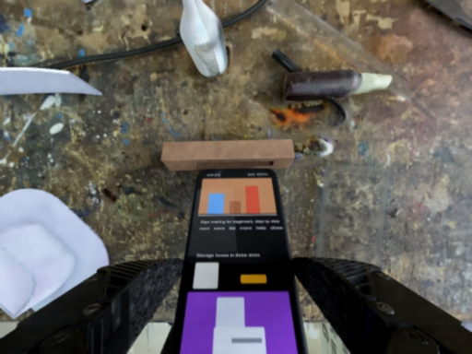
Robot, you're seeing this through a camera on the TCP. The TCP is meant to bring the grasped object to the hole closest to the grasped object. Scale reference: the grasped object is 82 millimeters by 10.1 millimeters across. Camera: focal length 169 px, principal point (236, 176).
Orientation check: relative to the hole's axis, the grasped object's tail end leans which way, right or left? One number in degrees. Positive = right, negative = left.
0
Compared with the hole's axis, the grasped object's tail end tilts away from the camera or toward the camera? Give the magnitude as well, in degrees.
toward, 12°
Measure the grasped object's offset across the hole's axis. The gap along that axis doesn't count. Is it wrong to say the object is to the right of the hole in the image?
No
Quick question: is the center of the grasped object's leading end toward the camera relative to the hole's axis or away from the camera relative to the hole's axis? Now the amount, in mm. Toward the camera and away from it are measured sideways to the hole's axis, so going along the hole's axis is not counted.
Unclear from this view: somewhere between 5.0 mm toward and 6.0 mm away. A closer look or another angle would help.
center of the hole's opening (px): (234, 164)
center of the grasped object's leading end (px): (236, 170)
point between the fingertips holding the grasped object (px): (237, 248)
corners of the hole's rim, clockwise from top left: (194, 162), (274, 161), (272, 165), (196, 167)
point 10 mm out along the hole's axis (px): (234, 172)
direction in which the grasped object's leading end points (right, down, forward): [0.00, -0.82, 0.57]
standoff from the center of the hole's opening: 7.2 mm
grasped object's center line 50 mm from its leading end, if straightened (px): (237, 218)
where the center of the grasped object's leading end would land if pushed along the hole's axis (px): (236, 164)
